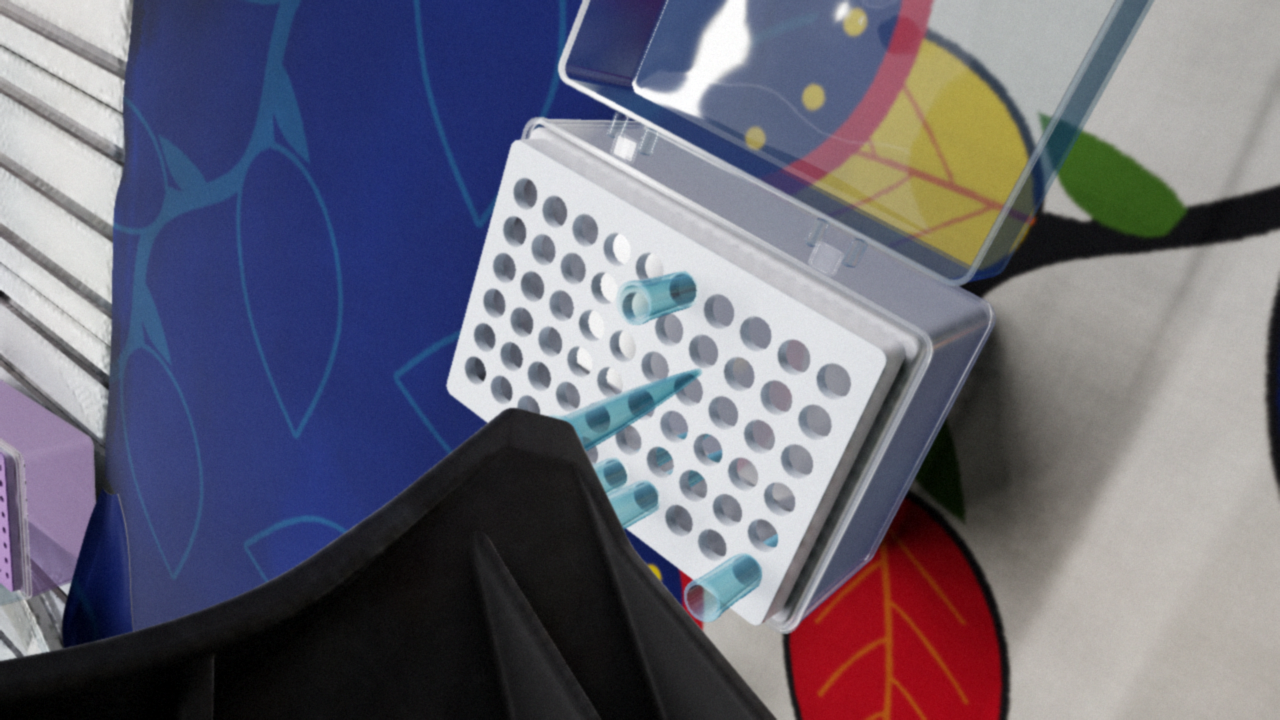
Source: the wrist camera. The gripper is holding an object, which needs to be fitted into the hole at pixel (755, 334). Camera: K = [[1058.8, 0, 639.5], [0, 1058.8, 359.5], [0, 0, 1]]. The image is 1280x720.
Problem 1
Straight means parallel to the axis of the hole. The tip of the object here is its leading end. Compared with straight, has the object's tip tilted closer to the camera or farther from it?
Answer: Farther from the camera.
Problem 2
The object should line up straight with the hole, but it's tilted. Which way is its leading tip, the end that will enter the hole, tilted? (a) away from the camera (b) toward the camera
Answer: a
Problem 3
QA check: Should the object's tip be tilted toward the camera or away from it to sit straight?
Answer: The tip should be tilted 6.7° toward the camera.
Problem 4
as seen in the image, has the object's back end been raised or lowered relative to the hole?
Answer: it's been lowered.
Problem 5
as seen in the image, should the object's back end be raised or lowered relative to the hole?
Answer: it should be raised.
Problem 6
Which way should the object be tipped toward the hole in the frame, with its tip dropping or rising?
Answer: dropping
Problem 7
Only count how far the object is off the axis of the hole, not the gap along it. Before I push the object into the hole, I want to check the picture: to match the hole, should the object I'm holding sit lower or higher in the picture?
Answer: higher
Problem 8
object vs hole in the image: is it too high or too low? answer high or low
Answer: low
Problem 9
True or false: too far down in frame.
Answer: True
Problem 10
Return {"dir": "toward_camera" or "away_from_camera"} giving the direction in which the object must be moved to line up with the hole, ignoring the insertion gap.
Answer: {"dir": "toward_camera"}
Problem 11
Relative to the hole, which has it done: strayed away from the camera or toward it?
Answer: away
